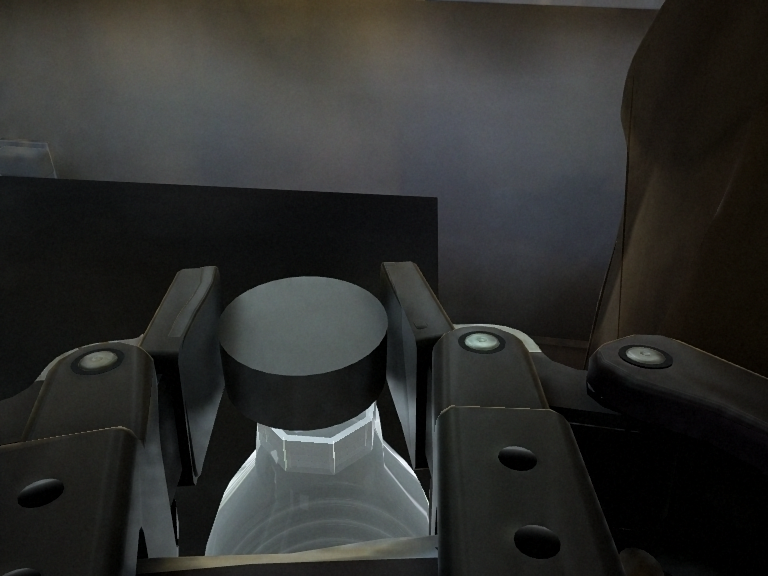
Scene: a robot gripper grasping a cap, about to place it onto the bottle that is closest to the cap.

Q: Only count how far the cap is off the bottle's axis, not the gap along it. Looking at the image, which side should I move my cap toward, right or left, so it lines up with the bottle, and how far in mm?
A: Right, 1.8 mm
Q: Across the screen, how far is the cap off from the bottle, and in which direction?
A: 1.8 mm to the left
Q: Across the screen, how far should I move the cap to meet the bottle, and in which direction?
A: 1.8 mm to the right
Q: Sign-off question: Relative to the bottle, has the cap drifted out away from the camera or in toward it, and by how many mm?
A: In toward the camera, 4.5 mm
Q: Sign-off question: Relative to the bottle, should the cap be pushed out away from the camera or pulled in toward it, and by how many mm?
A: Out away from the camera, 4.5 mm
